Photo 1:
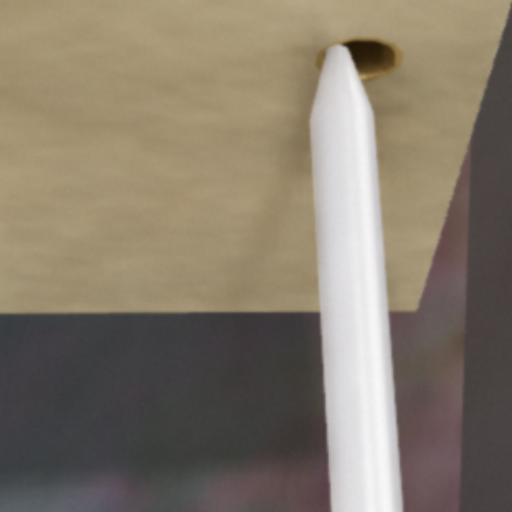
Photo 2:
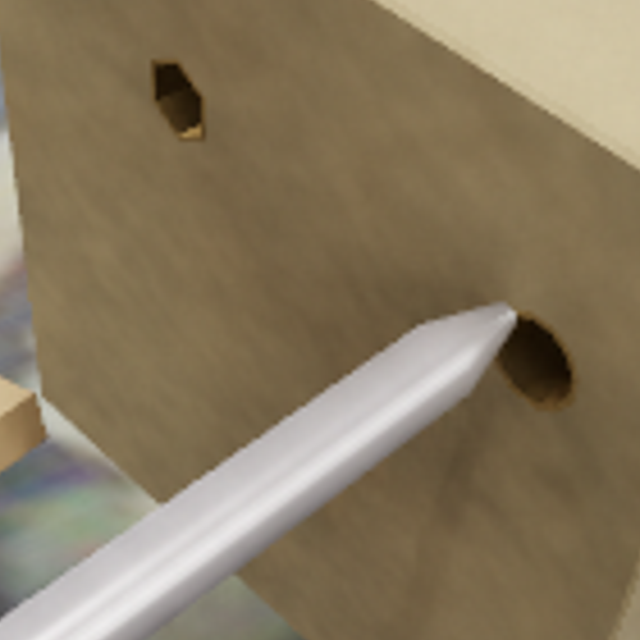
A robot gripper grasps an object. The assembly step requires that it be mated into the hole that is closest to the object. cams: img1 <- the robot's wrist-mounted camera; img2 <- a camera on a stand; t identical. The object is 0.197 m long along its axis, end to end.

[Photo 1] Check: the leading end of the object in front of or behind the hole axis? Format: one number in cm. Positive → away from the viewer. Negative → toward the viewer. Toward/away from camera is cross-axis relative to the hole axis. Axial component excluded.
-0.32
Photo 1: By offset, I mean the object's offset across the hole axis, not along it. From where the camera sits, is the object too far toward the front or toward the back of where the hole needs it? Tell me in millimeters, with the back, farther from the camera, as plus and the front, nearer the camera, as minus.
-3.2 mm
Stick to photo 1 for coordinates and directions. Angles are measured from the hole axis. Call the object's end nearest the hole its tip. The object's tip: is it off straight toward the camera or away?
Toward, by 4°.
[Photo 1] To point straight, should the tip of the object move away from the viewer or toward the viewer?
away
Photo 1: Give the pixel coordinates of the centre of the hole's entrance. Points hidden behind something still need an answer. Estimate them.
(359, 59)
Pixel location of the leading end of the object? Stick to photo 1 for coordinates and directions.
(337, 50)
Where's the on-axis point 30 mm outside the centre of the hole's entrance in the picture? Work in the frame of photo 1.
(380, 403)
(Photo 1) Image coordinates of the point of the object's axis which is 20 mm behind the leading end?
(351, 281)
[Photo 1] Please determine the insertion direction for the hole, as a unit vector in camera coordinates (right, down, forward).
[-0.05, -0.81, 0.58]
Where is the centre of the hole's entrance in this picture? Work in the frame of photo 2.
(533, 361)
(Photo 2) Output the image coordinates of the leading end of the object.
(505, 314)
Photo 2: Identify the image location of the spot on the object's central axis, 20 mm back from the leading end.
(263, 490)
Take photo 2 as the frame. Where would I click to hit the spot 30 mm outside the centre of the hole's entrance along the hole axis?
(149, 621)
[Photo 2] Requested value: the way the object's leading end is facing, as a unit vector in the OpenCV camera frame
[0.66, -0.52, 0.55]
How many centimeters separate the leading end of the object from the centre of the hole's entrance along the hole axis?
0.09 cm
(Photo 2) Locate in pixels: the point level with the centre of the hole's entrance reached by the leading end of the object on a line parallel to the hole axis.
(515, 309)
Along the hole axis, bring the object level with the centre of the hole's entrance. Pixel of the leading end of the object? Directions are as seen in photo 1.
(336, 41)
